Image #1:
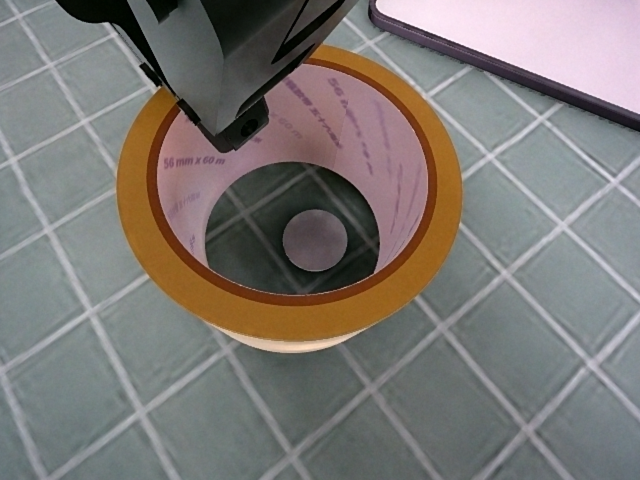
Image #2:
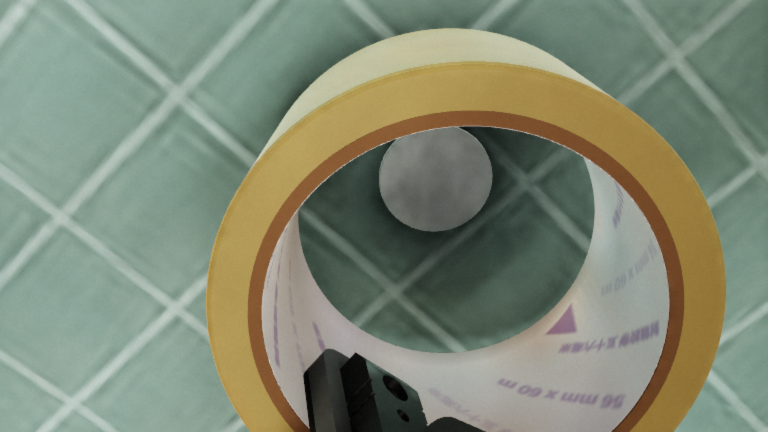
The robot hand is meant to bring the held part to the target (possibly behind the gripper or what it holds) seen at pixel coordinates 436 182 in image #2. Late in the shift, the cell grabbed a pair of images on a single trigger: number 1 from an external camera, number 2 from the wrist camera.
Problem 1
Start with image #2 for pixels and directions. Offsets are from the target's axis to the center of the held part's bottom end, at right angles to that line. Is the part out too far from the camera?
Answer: Yes
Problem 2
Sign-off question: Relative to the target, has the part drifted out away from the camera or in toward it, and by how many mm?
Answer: Out away from the camera, 9 mm
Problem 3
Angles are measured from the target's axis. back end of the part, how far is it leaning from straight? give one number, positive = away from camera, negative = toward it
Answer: -5°
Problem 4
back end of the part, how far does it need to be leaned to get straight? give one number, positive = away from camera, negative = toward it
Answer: +5°
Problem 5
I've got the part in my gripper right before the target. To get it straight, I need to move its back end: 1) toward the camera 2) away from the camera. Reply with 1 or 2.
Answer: 2
